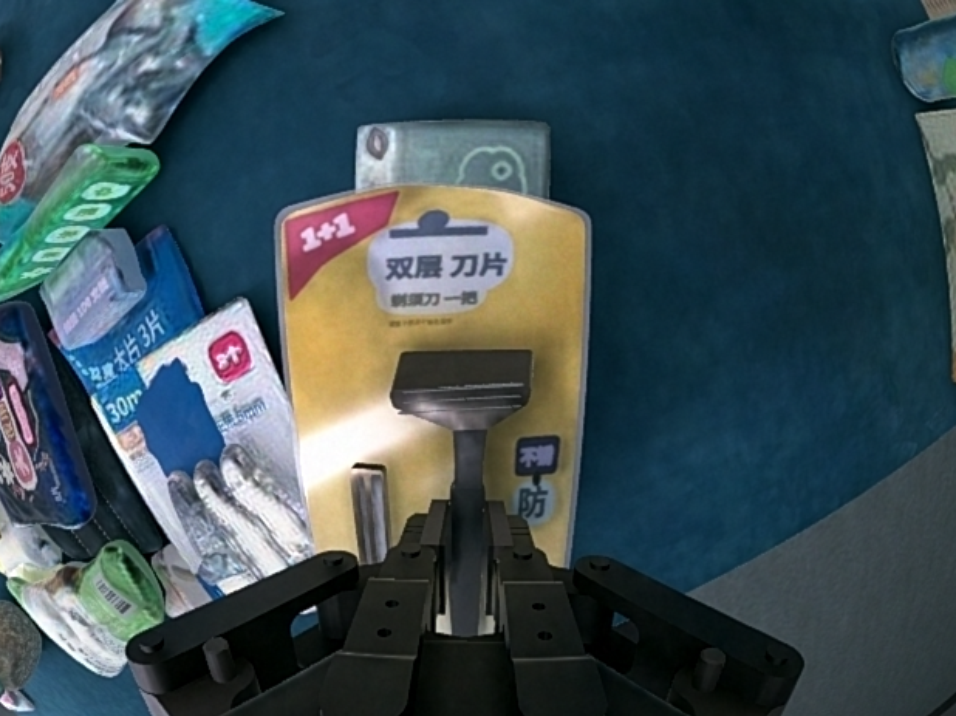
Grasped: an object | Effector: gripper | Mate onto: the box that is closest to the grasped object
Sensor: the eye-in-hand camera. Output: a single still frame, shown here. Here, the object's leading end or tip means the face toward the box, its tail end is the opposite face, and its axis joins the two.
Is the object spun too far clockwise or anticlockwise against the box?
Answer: anticlockwise
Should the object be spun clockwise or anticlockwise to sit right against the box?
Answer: clockwise
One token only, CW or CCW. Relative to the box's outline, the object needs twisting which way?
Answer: CW
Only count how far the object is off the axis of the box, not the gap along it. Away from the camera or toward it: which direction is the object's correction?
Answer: Away from the camera.
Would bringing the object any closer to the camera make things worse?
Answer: Yes
